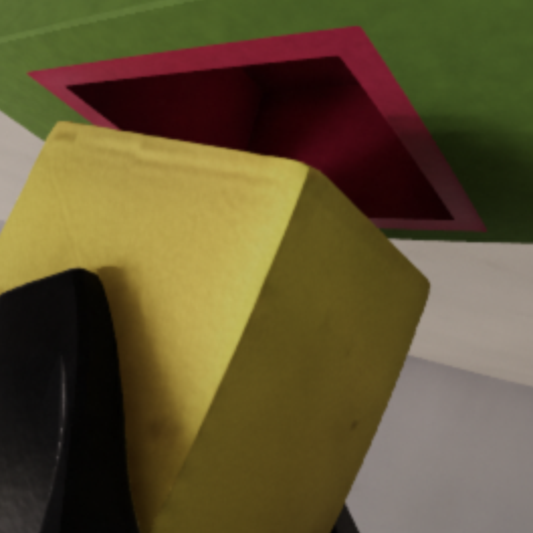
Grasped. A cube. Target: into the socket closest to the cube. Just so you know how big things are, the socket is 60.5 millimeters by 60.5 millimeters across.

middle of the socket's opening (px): (267, 156)
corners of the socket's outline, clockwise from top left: (64, 86), (337, 54), (455, 220), (227, 211)
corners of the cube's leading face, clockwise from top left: (56, 118), (311, 160), (434, 284), (220, 229)
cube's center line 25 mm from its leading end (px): (201, 323)
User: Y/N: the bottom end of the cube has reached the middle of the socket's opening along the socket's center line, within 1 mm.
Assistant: no
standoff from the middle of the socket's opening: 10.0 mm
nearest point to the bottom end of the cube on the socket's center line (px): (254, 201)
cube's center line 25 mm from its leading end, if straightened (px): (214, 327)
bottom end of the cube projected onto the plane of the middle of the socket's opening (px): (264, 160)
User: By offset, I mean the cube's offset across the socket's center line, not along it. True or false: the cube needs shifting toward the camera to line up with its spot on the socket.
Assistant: True
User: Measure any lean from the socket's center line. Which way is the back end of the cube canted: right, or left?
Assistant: It's canted left.
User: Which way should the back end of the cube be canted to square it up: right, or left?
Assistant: It should be canted right.
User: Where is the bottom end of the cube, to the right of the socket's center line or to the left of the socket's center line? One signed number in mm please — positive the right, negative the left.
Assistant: -0.2
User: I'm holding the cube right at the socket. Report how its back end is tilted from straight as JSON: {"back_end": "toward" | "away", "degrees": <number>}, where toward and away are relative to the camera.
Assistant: {"back_end": "away", "degrees": 7}
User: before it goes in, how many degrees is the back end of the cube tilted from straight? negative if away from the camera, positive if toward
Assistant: -7°
